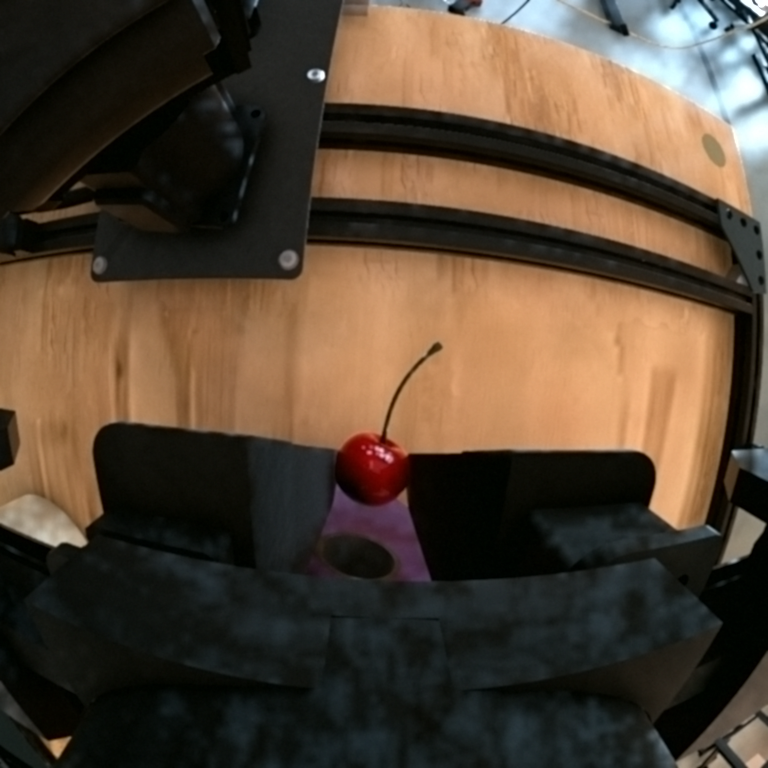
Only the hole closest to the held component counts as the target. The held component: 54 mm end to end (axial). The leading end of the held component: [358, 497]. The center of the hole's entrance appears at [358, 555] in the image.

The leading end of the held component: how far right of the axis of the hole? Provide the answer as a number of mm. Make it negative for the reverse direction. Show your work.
Leading end at [358, 497], hole at [358, 555]
Gap along the axis ≈ 18.4 mm
Pushed straight in, it lands at [347, 547]
Its miss has a component of 12.4 px left
Scale that way ≈ 3.09 px/mm
Offset = 12.4 / 3.09 = 4.0 mm
=> -4.0

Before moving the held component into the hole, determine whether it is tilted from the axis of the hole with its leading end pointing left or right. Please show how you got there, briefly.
Leading end at [358, 497]
50 mm back along its center line: [426, 350]
If it were straight, that would be at [394, 340]
The difference has a component of 33.1 px right
At about 3.4 px/mm, that's 33.1 / 3.4 = 9.7 mm
Its tail end leans asin(9.7 / 50) = 11° that way, so its leading end points left
=> left

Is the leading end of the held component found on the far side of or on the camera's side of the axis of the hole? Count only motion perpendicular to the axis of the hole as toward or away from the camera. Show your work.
Leading end at [358, 497], hole at [358, 555]
Gap along the axis ≈ 18.4 mm
Pushed straight in, it lands at [347, 547]
Its miss has a component of 5.4 px away from the camera
Scale that way ≈ 1.48 px/mm
Offset = 5.4 / 1.48 = 3.6 mm
=> far side

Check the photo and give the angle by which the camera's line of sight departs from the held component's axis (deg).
68°
